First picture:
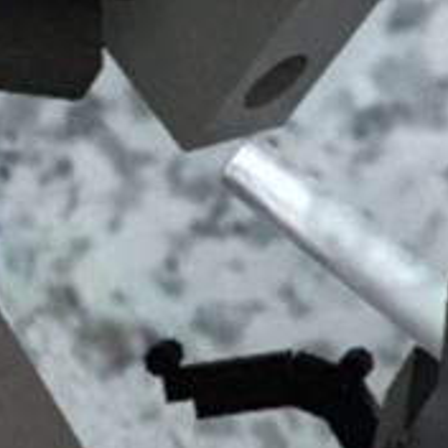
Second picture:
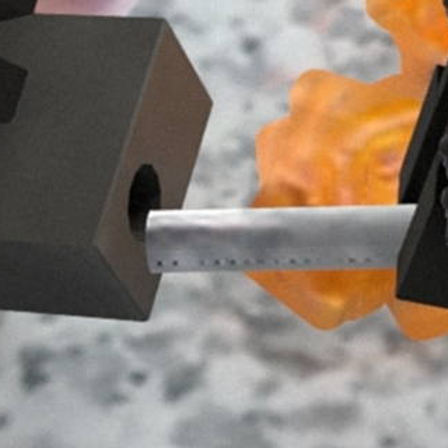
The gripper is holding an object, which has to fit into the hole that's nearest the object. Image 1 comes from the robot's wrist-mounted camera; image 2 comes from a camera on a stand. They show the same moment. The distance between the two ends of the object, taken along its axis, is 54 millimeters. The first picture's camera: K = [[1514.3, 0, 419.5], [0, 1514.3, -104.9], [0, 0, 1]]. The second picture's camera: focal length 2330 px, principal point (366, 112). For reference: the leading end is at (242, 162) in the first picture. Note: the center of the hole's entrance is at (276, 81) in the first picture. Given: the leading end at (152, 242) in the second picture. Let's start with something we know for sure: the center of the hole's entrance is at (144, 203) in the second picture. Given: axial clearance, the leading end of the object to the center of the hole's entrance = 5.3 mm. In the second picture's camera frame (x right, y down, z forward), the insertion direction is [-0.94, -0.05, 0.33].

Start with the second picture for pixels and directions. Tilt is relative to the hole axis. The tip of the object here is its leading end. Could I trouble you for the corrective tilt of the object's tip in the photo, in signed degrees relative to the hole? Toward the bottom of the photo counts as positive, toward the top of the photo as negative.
-5°
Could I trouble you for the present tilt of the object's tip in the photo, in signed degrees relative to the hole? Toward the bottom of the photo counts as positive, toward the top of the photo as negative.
+5°
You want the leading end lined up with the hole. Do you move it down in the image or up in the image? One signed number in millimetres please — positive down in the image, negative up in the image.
-4.9
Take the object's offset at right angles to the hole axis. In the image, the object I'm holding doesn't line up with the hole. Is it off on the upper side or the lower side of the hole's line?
lower
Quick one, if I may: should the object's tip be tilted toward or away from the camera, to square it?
Away
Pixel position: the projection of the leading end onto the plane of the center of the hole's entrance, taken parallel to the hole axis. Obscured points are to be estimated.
(114, 239)
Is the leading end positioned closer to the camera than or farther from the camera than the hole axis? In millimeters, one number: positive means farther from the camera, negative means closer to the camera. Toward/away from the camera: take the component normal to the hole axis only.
-8.4
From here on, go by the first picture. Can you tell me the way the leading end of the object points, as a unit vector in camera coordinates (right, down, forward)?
[-0.78, -0.53, 0.32]
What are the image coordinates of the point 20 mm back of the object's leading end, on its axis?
(364, 258)
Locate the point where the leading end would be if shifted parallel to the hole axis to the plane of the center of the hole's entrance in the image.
(218, 131)
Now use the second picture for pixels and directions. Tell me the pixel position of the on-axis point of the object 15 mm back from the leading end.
(271, 239)
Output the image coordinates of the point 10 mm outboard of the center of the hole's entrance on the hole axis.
(215, 207)
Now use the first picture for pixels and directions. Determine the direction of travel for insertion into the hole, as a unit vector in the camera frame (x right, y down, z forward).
[-0.62, -0.68, 0.38]
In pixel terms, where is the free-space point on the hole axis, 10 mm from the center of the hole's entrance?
(322, 139)
